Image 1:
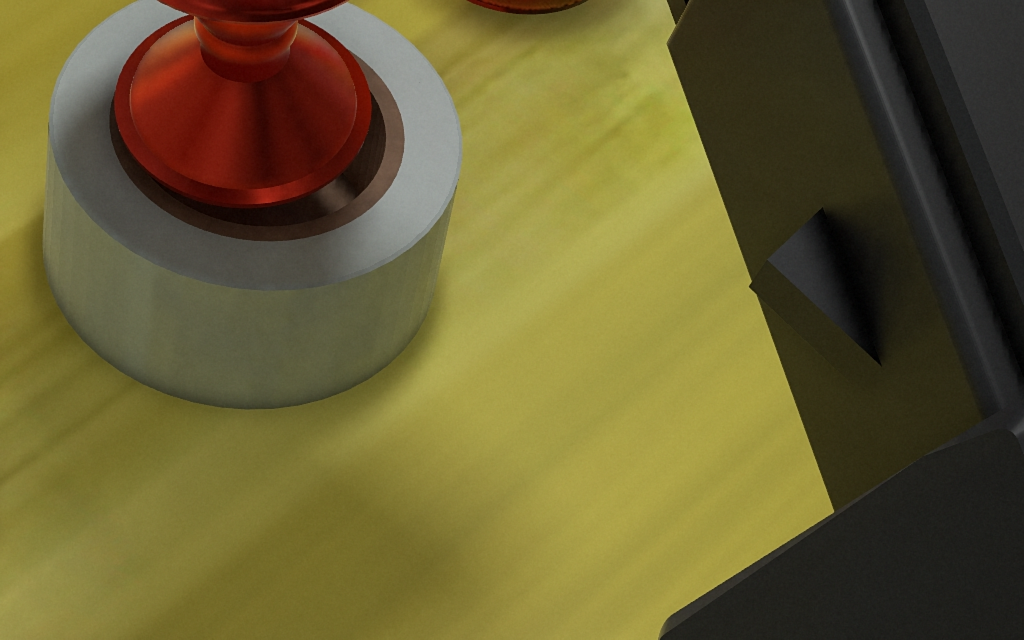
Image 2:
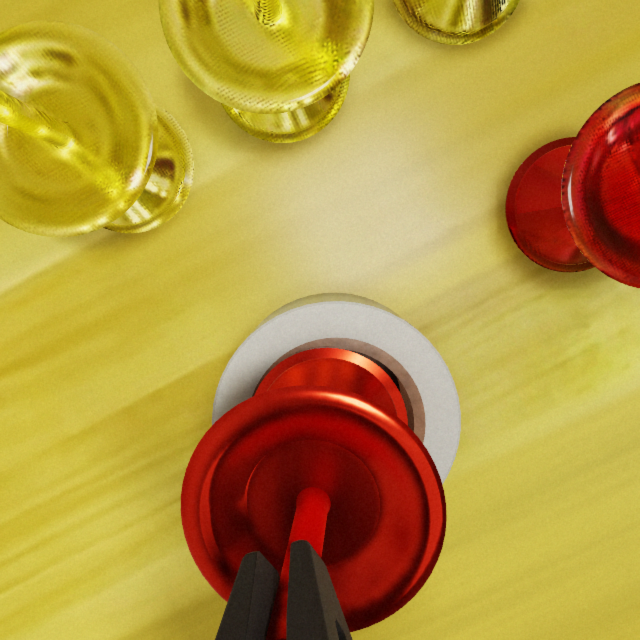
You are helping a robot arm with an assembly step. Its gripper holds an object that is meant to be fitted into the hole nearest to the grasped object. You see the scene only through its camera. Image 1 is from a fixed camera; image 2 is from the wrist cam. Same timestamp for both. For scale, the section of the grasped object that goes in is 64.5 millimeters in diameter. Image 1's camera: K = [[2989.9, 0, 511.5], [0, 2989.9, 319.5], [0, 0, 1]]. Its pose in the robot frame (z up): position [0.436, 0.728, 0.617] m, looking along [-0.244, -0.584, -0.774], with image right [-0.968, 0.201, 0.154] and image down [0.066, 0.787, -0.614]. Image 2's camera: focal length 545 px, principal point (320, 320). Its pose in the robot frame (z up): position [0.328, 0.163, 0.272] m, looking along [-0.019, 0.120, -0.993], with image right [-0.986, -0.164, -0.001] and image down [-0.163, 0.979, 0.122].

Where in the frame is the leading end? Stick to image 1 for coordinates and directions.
(243, 107)

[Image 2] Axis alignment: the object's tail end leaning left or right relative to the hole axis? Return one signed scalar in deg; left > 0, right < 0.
+4

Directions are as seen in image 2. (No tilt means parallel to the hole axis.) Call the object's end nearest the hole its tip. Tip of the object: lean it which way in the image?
Left

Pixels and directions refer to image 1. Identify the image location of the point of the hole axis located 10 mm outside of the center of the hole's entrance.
(261, 100)

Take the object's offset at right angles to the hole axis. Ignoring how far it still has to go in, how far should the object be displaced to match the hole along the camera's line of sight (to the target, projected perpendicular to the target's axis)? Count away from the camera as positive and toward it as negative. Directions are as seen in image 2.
+3 mm

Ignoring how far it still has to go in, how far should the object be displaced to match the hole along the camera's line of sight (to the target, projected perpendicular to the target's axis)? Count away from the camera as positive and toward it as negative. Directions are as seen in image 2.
+3 mm

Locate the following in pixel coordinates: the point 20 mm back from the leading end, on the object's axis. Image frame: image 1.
(244, 56)

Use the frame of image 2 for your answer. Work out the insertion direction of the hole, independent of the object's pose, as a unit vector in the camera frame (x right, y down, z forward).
[0.00, -0.12, 0.99]

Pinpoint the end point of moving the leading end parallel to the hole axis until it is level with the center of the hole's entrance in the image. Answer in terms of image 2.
(327, 419)

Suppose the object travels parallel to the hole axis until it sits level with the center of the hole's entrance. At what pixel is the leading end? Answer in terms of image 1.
(241, 122)

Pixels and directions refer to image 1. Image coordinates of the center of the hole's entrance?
(258, 127)

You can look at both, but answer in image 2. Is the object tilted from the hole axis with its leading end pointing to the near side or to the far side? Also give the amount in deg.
1 deg to the near side

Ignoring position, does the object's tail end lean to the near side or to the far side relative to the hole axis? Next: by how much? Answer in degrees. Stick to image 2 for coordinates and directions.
1 deg to the far side

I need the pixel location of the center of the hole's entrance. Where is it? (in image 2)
(336, 425)

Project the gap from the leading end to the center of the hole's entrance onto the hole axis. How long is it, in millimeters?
6 mm

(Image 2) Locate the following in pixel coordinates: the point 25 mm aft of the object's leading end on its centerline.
(323, 446)

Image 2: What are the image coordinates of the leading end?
(327, 424)

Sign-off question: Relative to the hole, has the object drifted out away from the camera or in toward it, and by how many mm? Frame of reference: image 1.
Out away from the camera, 1 mm

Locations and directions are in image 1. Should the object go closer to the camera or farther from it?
Closer
